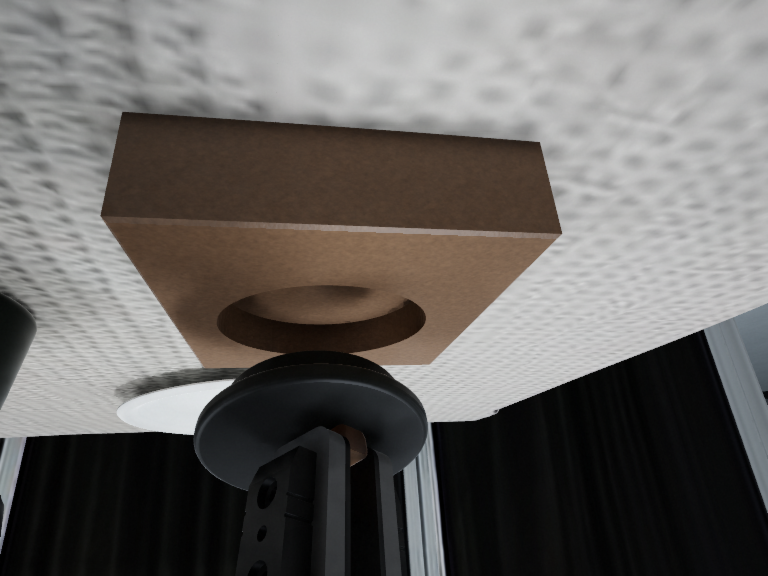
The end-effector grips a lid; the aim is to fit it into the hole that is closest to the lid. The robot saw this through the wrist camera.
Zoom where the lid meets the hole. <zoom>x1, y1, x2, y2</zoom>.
<zoom>100, 116, 560, 576</zoom>
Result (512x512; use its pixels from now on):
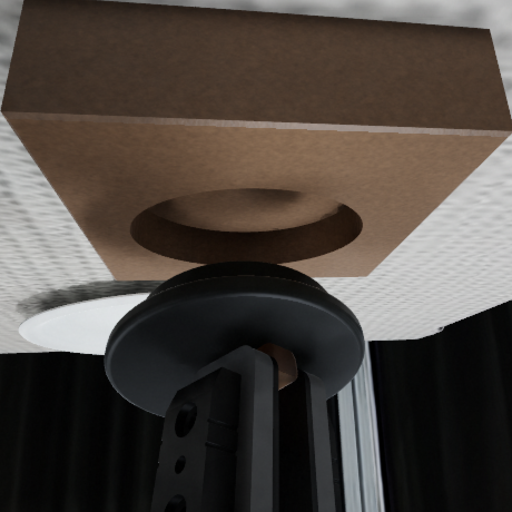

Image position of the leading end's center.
(239, 322)

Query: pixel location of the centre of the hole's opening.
(249, 234)

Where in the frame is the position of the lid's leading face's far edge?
(240, 371)

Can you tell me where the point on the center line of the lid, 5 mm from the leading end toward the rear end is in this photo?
(239, 340)

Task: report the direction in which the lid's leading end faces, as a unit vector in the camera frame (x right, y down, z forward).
[-0.11, -0.67, 0.73]

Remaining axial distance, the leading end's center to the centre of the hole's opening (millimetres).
23.1 mm

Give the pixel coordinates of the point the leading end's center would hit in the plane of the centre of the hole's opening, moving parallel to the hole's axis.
(238, 234)

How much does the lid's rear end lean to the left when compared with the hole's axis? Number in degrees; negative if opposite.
-1

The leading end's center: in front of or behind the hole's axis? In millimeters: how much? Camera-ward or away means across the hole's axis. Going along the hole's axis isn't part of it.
in front, 0.1 mm

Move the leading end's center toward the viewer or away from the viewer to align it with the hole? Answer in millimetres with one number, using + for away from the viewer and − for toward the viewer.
0.1

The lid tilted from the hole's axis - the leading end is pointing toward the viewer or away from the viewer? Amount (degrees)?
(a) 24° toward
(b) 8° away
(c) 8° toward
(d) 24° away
d

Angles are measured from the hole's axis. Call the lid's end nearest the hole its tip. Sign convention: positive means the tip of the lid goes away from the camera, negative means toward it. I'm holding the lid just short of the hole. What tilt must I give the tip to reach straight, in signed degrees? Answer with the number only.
-24

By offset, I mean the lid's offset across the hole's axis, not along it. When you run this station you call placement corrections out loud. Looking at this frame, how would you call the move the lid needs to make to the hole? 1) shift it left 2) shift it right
2

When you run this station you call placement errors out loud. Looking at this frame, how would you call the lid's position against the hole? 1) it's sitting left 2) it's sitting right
1
